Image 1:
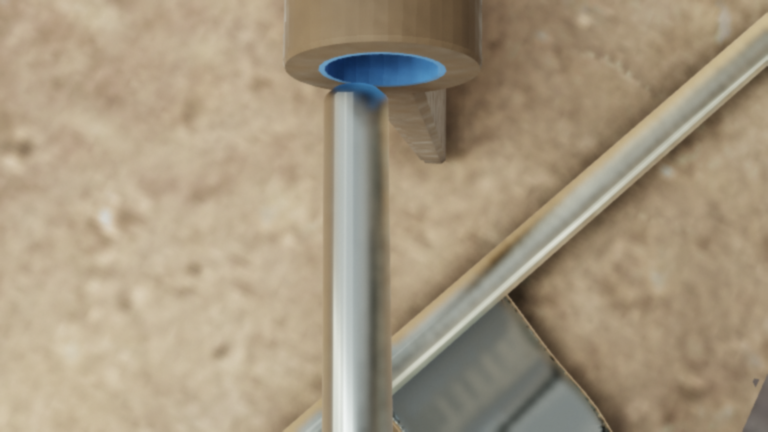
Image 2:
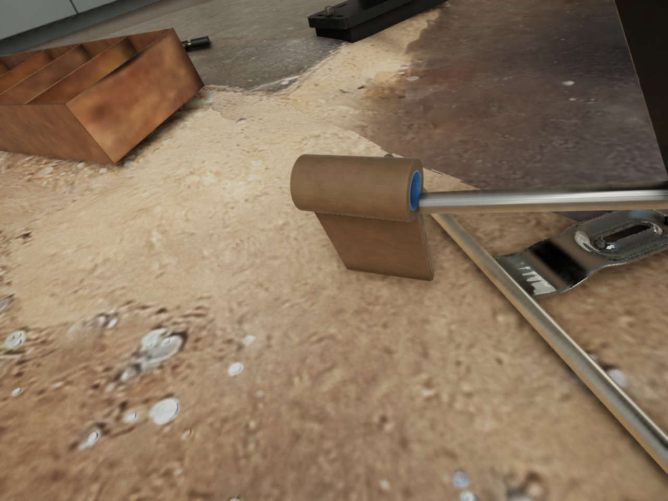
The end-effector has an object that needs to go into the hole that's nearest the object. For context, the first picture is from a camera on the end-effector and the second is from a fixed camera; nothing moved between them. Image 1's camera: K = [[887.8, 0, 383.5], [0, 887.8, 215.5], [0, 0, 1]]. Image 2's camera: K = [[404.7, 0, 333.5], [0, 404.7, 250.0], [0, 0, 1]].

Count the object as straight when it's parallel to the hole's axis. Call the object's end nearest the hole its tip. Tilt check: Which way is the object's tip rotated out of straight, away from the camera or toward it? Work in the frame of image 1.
The tip is rotated 8° away from the camera.
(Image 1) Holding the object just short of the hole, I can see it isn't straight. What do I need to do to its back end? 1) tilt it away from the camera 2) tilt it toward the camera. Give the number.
1
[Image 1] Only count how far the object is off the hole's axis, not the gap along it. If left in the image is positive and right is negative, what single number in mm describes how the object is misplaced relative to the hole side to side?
+3 mm
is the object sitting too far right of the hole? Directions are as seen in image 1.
no
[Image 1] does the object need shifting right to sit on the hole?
yes
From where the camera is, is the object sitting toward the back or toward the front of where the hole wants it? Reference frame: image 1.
back
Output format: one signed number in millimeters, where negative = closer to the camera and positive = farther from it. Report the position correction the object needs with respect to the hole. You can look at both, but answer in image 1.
-3
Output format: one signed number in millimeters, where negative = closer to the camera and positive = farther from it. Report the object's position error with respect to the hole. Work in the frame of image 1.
3
